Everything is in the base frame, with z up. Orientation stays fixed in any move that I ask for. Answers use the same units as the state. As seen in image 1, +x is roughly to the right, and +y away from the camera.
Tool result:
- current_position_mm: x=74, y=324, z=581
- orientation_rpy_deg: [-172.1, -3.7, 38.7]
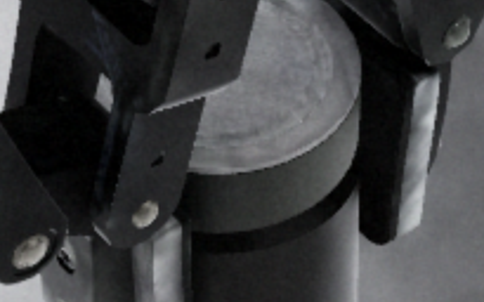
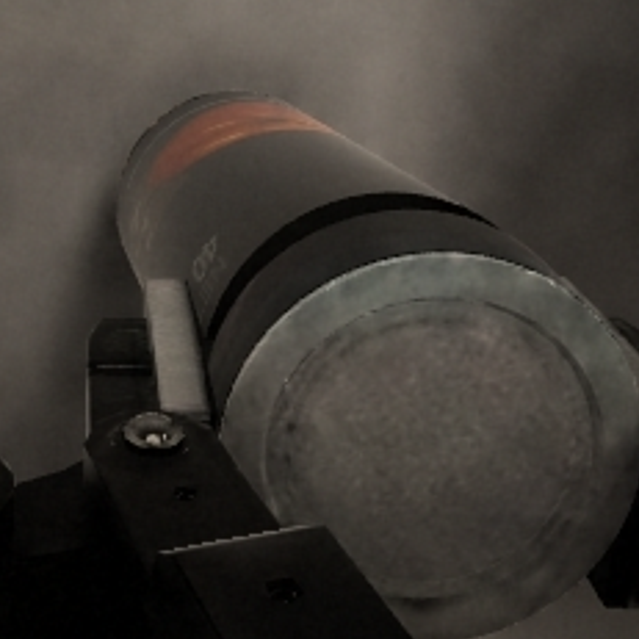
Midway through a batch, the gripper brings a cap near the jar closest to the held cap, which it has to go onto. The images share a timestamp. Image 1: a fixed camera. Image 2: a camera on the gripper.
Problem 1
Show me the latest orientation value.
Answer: [-172.1, -3.7, 38.7]

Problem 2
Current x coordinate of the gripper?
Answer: 74

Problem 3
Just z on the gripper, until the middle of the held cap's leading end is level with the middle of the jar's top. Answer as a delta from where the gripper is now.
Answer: x=0, y=0, z=-7

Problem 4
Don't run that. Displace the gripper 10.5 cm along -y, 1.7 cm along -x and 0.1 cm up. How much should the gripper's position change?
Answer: x=-17, y=-105, z=1
